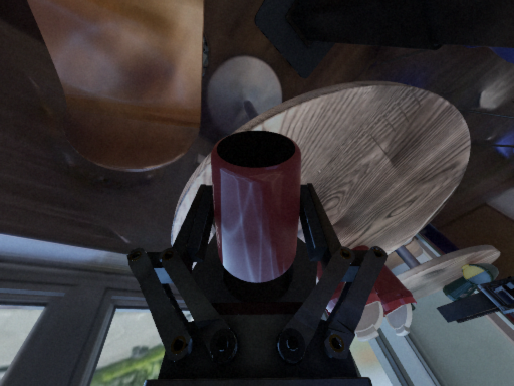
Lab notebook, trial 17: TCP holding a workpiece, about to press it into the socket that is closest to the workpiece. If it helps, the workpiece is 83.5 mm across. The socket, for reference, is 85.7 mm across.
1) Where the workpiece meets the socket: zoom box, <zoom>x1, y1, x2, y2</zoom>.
<zoom>180, 130, 410, 360</zoom>
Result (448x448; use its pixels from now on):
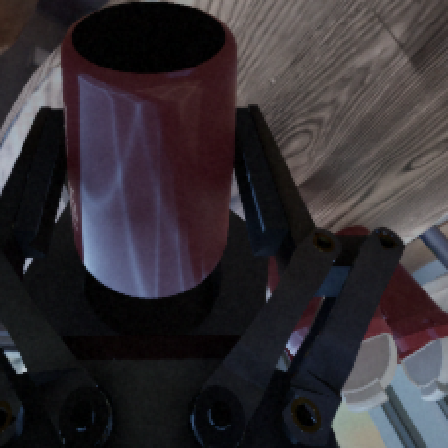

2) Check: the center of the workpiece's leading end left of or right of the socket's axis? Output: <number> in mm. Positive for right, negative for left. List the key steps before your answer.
Leading end at (150, 220), socket at (151, 262)
Gap along the axis ≈ 38.1 mm
Pushed straight in, it lands at (147, 255)
Its miss has a component of 4.4 px left
Scale that way ≈ 1.62 px/mm
Offset = 4.4 / 1.62 = 2.7 mm
So: -2.7

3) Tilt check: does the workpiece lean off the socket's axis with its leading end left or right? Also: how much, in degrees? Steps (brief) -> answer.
Leading end at (150, 220)
50 mm back along its center line: (149, 158)
If it were straight, that would be at (155, 157)
The difference has a component of 6.2 px left
At about 2.18 px/mm, that's 6.2 / 2.18 = 2.8 mm
Its back end leans asin(2.8 / 50) = 3° that way, so its leading end points right
So: Right, 3°

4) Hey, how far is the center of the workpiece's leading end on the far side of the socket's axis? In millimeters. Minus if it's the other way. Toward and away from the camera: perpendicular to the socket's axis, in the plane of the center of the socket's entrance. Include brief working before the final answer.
Leading end at (150, 220), socket at (151, 262)
Gap along the axis ≈ 38.1 mm
Pushed straight in, it lands at (147, 255)
Its miss has a component of 6.9 px farther from the camera
Scale that way ≈ 1.53 px/mm
Offset = 6.9 / 1.53 = 4.5 mm
So: 4.5

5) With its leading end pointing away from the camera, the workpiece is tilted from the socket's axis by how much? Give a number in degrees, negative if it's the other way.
1

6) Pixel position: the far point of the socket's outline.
(156, 205)

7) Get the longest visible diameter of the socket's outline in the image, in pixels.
142 px

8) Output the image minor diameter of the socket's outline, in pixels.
135 px

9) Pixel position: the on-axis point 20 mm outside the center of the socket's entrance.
(153, 245)

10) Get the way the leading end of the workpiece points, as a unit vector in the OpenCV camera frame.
[0.01, 0.75, 0.66]
